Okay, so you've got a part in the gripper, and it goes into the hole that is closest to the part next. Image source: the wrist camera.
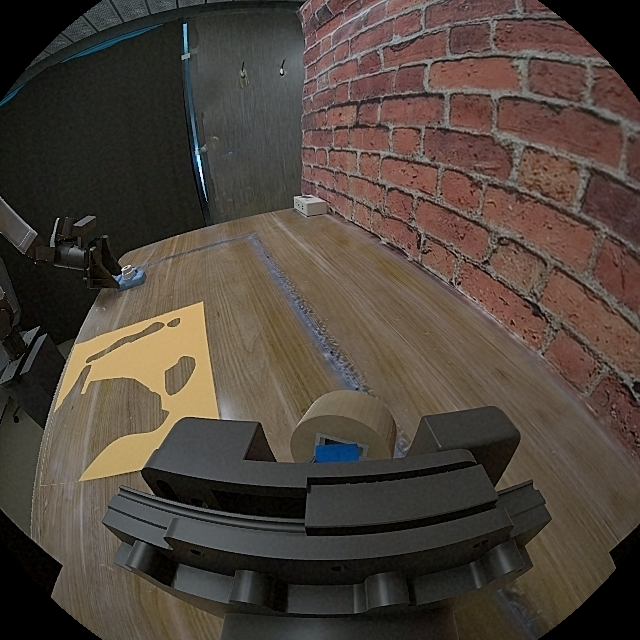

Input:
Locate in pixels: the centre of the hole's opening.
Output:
(338, 458)

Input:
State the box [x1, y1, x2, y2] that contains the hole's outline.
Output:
[316, 436, 363, 477]

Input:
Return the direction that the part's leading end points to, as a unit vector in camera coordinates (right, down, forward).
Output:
[0.01, -0.23, 0.97]

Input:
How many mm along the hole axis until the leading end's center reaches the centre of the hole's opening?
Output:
5 mm

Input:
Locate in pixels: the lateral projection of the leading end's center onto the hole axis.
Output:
(336, 462)

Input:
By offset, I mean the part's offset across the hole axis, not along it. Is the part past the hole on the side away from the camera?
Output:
No

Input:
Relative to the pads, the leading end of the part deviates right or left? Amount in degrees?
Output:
Can't tell exactly from this view: probably between 22° left and 24° right. I'd look again from closer, or from another side.

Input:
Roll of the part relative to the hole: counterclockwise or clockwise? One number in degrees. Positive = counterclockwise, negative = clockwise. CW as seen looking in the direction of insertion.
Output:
8

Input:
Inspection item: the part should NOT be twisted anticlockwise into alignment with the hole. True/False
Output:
True
